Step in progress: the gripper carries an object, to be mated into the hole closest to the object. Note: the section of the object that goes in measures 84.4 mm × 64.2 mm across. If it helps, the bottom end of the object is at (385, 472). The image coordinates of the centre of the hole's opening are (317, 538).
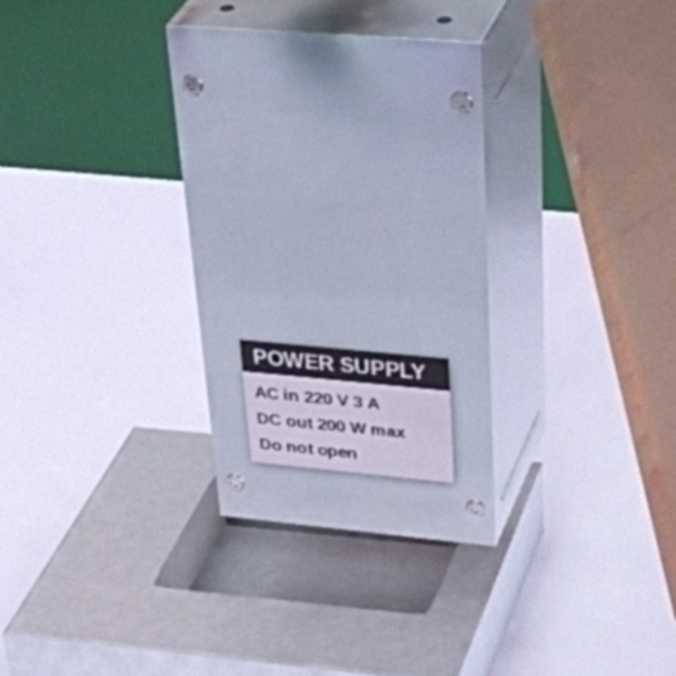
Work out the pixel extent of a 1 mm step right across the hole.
3.2
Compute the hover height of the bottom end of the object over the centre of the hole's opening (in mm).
28.9
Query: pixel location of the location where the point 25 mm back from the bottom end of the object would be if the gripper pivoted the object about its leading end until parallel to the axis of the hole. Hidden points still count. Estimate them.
(380, 399)
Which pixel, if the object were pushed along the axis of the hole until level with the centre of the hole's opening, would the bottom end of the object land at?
(391, 552)
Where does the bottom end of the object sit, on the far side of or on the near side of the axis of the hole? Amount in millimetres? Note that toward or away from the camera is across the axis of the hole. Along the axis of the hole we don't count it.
10.7 mm to the near side
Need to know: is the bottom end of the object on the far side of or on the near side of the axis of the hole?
Near side
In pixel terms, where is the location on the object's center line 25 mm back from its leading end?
(381, 399)
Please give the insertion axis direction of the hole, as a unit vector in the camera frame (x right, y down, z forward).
[0.07, 0.78, 0.62]
